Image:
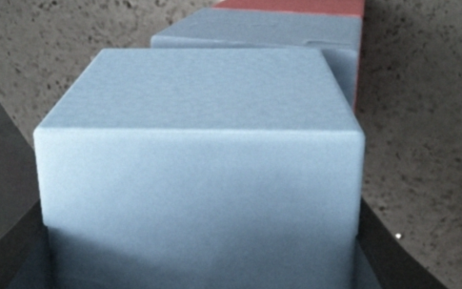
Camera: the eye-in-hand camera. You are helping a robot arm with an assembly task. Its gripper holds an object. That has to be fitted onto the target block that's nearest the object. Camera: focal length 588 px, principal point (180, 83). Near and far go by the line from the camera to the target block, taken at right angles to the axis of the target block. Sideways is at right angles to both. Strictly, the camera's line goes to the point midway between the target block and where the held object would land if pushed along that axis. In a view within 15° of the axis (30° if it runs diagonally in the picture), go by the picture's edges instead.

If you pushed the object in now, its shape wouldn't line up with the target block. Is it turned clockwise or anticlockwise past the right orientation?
It's turned anticlockwise past it.
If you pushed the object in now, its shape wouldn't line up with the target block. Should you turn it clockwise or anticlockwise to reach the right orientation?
Turn it clockwise.
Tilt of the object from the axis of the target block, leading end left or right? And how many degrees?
left, 11.7 degrees
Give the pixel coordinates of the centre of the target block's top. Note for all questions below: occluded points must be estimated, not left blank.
(244, 139)
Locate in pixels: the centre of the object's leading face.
(210, 150)
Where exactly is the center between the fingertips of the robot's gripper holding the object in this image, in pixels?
(200, 167)
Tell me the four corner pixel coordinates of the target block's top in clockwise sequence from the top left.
(149, 34), (360, 50), (340, 245), (149, 213)
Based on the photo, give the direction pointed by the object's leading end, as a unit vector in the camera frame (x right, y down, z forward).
[0.09, -0.31, 0.95]
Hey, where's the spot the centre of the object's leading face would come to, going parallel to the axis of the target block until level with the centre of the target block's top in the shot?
(219, 136)
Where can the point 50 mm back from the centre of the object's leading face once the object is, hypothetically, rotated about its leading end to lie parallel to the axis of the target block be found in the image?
(144, 247)
